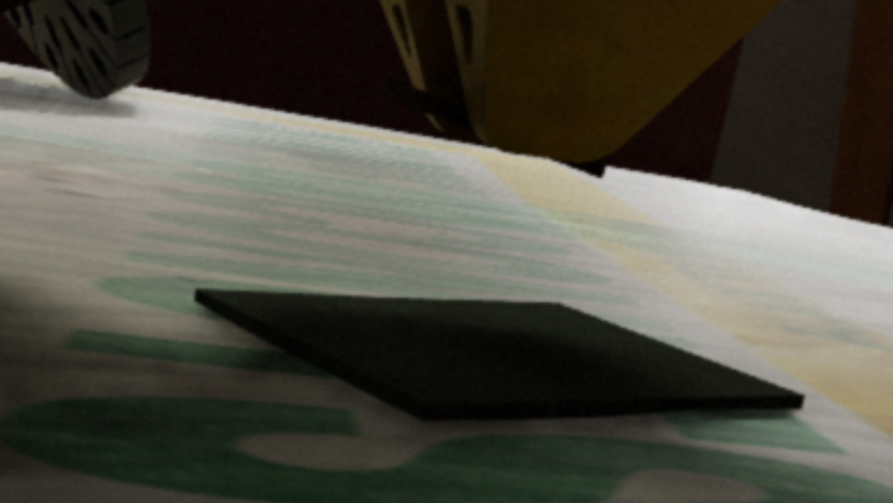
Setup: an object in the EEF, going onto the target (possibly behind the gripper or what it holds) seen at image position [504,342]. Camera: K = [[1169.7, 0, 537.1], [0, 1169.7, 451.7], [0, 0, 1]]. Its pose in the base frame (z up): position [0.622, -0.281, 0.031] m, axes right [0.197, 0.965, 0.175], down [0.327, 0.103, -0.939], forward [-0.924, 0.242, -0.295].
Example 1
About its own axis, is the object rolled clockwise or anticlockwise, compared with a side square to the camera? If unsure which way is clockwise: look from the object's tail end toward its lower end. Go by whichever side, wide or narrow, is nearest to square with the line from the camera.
Anticlockwise

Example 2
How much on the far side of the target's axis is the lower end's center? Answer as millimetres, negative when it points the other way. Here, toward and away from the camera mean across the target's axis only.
-1.7

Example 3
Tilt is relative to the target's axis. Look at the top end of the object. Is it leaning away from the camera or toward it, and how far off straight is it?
Away from the camera, 2 degrees

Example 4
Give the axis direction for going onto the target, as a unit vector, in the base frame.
[0.00, 0.00, -1.00]

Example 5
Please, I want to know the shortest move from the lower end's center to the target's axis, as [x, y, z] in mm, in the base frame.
[-0.6, 5.8, 0.0]

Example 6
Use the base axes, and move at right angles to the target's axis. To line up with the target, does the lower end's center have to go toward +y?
Yes

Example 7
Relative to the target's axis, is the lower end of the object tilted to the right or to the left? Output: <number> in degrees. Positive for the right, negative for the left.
-10

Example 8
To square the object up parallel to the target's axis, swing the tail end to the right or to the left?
Left

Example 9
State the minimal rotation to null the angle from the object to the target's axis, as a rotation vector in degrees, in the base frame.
[10, 0, 0]
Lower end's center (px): (491, 136)
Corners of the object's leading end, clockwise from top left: (379, 92), (556, 159), (606, 180), (413, 108)
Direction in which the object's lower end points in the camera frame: [-0.35, 0.90, 0.25]
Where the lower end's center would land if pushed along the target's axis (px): (459, 337)
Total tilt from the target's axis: 10°
